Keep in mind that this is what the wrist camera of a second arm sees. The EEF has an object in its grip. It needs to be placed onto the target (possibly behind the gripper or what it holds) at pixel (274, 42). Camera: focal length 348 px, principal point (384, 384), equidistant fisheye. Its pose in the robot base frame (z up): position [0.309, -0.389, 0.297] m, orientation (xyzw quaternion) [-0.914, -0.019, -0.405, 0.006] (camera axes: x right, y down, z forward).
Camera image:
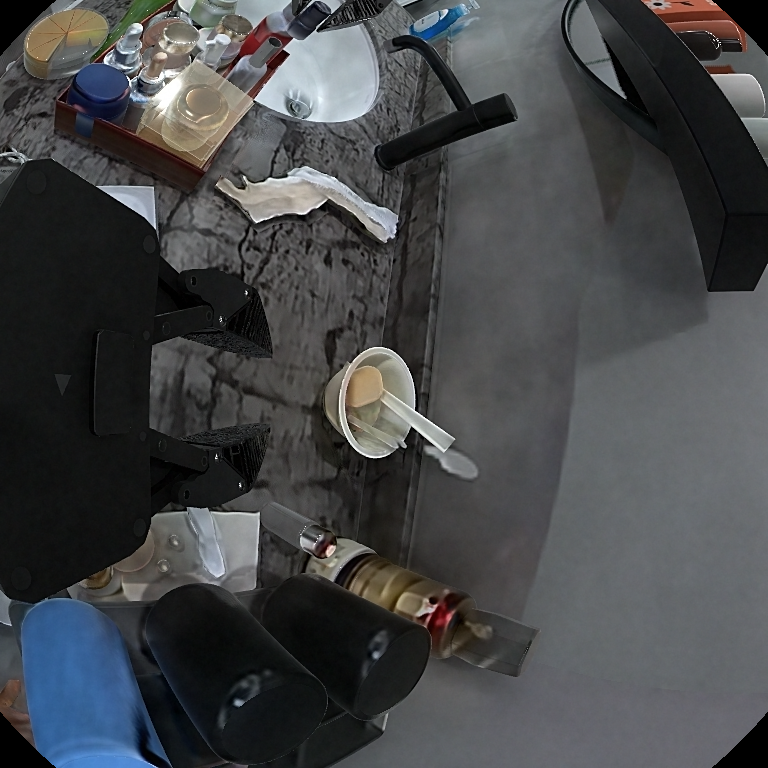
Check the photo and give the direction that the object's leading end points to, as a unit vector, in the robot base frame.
[0.00, -0.02, -1.00]

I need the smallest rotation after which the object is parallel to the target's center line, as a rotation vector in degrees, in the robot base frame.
[1, 0, 0]

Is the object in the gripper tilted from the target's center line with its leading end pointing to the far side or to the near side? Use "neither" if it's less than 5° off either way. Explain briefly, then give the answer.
Leading end at (295, 32)
30 mm back along its center line: (319, 10)
If it were straight, that would be at (319, 11)
The difference has a component of 0.3 px to the far side
At about 0.52 px/mm, that's 0.3 / 0.52 = 0.6 mm
Its back end leans asin(0.6 / 30) = 1° that way, so its leading end points to the near side
Final answer: neither

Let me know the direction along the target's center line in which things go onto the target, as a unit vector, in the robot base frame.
[0.00, 0.00, -1.00]

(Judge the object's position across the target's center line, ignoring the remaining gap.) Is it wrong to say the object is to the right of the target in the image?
No

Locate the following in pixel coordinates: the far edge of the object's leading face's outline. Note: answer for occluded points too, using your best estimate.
(299, 28)

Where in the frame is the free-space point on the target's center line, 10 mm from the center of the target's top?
(281, 35)

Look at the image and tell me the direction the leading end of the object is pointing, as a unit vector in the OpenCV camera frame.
[-0.74, 0.02, 0.67]

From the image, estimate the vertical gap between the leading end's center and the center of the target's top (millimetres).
21.7 mm

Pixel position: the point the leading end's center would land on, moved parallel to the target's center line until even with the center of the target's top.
(280, 47)

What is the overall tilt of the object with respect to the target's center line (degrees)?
1°

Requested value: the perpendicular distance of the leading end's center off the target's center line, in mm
7.4 mm
